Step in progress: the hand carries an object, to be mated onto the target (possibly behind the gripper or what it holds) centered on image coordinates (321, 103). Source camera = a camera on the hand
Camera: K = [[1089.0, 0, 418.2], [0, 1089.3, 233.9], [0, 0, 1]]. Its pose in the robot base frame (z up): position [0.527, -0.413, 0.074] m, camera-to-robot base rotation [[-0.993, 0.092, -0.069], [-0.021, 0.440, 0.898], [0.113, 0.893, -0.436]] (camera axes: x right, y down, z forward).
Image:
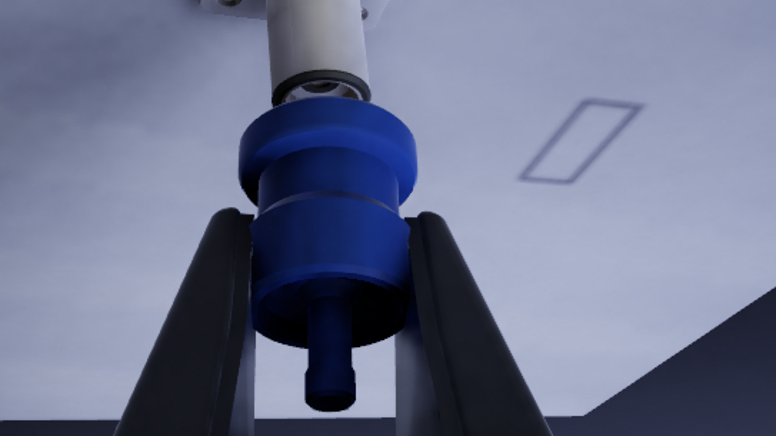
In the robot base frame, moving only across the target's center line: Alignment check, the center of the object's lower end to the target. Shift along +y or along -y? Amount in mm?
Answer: 3 mm +y
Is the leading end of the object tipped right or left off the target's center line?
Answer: Right
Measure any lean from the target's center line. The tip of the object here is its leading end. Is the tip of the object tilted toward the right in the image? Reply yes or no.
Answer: yes
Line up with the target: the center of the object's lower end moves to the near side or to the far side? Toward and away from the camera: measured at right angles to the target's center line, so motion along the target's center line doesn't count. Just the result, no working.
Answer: Far side
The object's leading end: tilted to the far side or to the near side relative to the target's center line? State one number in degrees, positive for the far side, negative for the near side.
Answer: 6
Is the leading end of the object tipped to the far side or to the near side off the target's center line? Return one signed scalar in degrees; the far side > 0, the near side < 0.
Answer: 6
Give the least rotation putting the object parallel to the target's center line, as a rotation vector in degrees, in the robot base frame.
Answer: [-6, -4, 0]
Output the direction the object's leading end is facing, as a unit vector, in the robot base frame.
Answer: [-0.06, 0.10, -0.99]
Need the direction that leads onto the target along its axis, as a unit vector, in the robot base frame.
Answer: [0.00, 0.00, -1.00]
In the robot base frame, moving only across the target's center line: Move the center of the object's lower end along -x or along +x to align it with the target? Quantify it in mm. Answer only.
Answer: 0 mm
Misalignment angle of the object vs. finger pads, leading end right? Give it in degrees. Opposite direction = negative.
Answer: 0
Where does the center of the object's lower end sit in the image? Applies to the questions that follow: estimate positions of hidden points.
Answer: (328, 148)
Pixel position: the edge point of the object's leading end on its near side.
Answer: (324, 92)
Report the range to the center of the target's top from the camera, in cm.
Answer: 9.3 cm
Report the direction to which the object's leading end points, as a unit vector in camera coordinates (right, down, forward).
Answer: [-0.05, -0.85, 0.53]
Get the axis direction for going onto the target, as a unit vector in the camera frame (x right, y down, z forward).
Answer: [-0.11, -0.89, 0.44]
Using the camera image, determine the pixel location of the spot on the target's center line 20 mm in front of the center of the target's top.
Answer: (341, 323)
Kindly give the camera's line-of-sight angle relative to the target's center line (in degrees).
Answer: 57
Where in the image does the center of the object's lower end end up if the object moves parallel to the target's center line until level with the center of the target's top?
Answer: (322, 81)
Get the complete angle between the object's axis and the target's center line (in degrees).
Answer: 7
